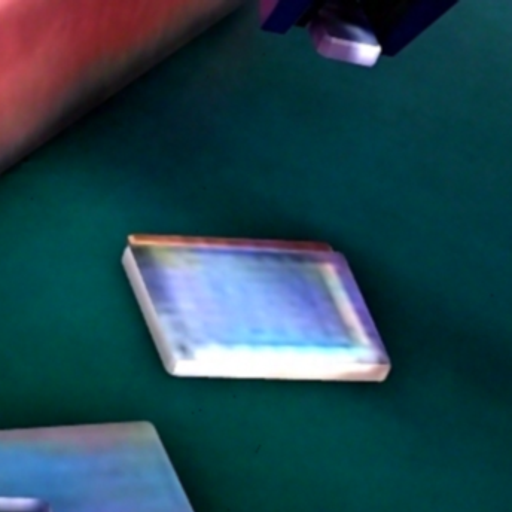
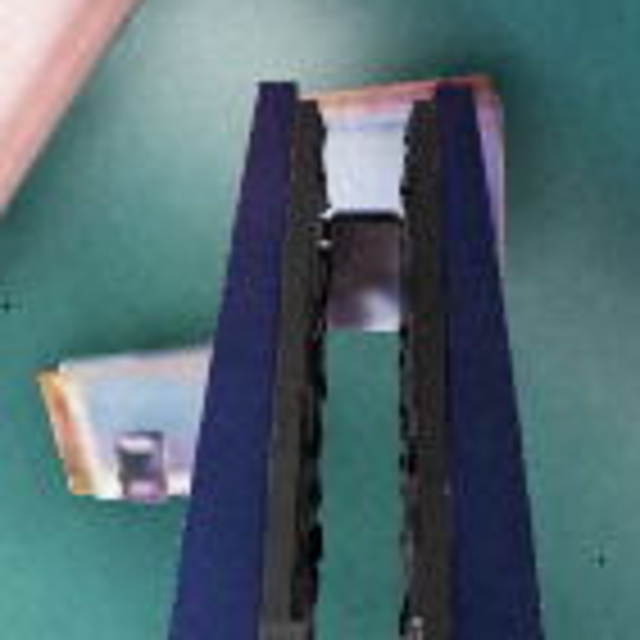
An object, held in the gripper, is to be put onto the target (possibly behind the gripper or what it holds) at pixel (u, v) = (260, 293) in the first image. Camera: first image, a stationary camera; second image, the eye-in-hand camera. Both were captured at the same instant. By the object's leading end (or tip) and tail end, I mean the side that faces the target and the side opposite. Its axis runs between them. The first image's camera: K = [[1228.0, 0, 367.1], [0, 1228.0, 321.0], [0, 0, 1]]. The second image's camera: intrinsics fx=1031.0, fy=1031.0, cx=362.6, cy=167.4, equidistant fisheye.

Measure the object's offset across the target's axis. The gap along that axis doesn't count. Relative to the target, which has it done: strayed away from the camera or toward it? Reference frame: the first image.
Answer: away
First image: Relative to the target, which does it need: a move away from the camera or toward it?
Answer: toward
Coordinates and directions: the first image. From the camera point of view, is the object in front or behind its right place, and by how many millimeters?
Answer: Behind, 3.3 mm
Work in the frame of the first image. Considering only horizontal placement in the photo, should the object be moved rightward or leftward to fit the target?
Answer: It should be moved rightward.
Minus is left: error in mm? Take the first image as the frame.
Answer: -3.7 mm
